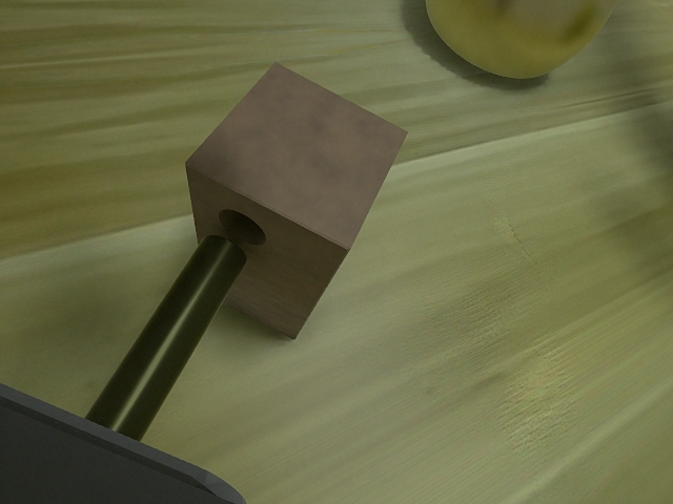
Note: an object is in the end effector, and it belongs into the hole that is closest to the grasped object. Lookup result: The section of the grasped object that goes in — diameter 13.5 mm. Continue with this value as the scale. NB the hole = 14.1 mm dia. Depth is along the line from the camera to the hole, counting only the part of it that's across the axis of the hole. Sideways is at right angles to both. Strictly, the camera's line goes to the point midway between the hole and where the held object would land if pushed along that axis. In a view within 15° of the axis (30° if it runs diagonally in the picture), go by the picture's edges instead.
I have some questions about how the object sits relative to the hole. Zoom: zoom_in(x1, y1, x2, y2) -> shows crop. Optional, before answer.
zoom_in(80, 170, 310, 400)
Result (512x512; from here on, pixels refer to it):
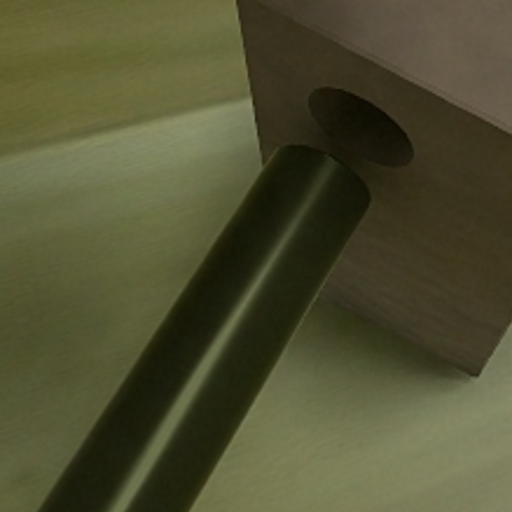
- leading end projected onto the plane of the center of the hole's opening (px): (338, 156)
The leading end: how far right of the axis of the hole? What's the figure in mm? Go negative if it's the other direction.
-0.3
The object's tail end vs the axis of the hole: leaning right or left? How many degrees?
right, 3°
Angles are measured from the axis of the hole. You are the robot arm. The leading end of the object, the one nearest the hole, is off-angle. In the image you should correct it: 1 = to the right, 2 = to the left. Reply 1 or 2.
1
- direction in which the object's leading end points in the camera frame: [0.31, -0.78, 0.55]
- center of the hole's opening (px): (360, 129)
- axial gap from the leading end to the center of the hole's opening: 3.2 mm
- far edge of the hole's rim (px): (346, 149)
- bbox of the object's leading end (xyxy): [275, 140, 374, 208]
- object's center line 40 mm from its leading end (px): (139, 478)
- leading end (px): (324, 175)
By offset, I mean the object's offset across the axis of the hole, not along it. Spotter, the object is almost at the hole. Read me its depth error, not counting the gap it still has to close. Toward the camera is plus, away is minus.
-10.4 mm
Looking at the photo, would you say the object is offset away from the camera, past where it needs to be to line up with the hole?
Yes
